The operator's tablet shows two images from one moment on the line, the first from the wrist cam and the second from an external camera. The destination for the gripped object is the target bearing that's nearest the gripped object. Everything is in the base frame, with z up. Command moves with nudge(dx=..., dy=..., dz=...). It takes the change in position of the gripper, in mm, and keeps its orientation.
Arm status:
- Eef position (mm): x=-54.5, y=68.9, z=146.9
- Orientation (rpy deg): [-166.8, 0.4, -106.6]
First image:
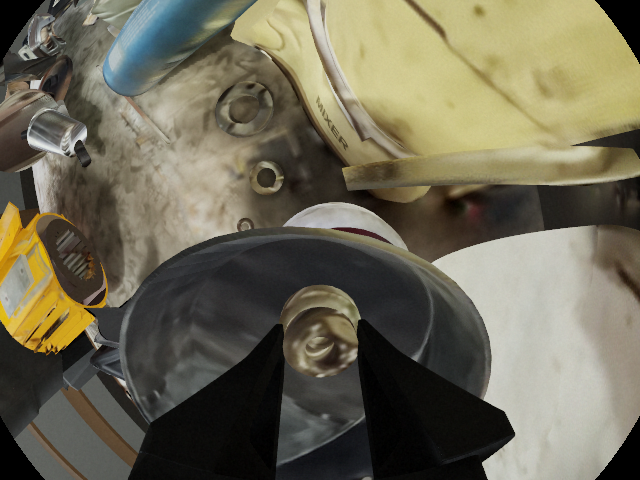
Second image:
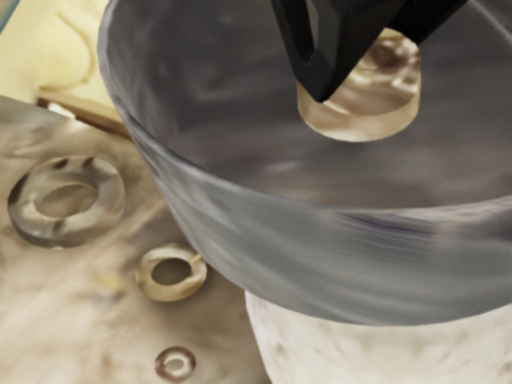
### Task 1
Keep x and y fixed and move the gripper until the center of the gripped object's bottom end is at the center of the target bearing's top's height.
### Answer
nudge(dx=0.0, dy=0.0, dz=-0.5)
